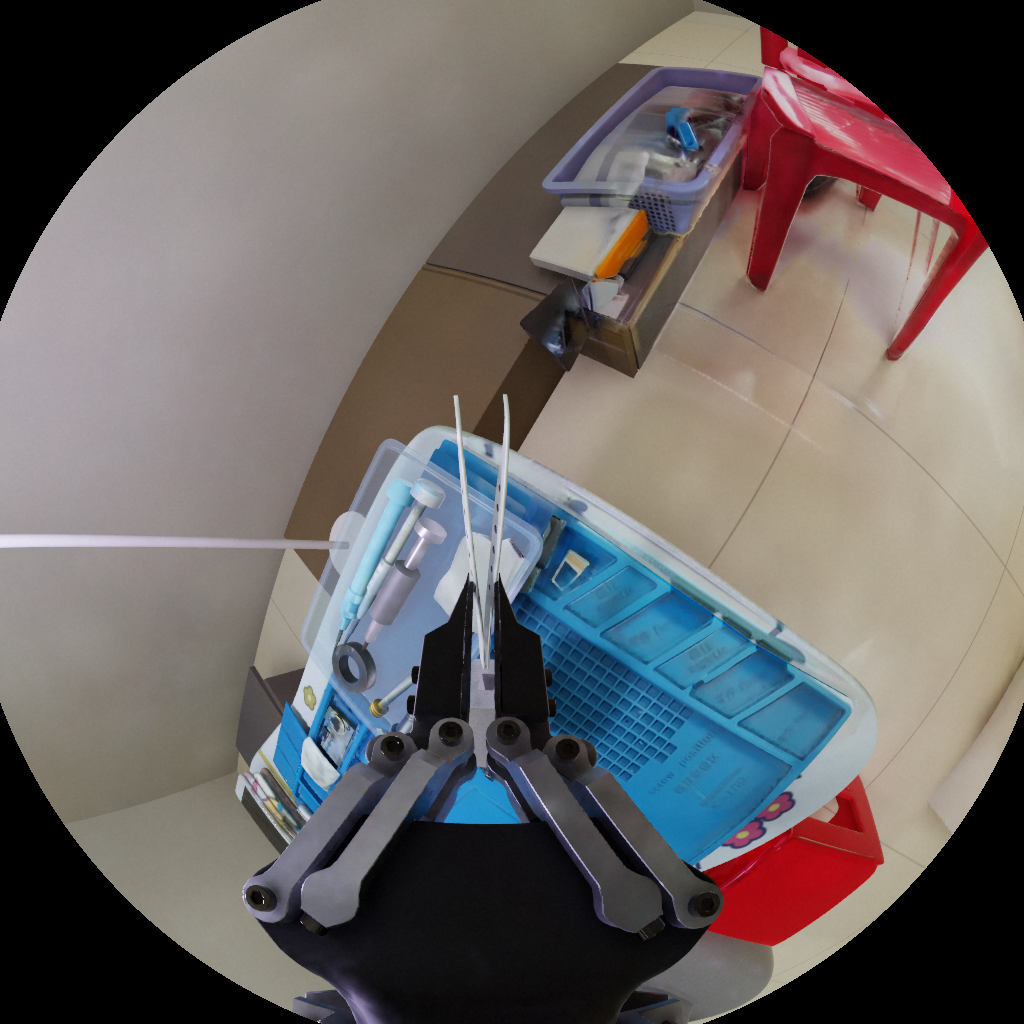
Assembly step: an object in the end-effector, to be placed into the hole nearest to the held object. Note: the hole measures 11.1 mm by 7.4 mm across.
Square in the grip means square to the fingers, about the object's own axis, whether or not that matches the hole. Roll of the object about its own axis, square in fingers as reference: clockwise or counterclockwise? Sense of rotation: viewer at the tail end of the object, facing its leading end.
Counterclockwise
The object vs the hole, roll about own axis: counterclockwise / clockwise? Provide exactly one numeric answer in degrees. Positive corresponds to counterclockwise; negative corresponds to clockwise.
23
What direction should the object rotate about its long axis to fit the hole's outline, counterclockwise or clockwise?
Clockwise
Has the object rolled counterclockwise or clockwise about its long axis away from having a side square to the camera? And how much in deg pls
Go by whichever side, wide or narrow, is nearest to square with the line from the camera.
10 degrees counterclockwise
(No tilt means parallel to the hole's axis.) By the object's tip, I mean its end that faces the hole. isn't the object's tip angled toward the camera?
no
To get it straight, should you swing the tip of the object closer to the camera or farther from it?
closer
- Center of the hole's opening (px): (487, 681)
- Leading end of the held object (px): (484, 662)
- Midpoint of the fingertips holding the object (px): (484, 574)
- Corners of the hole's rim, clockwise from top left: (482, 673), (497, 674), (493, 690), (476, 689)
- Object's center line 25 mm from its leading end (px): (484, 621)
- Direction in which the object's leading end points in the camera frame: [-0.04, 0.90, 0.44]
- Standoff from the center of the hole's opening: 11.6 mm
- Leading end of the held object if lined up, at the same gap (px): (484, 662)
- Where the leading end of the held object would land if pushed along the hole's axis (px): (488, 681)
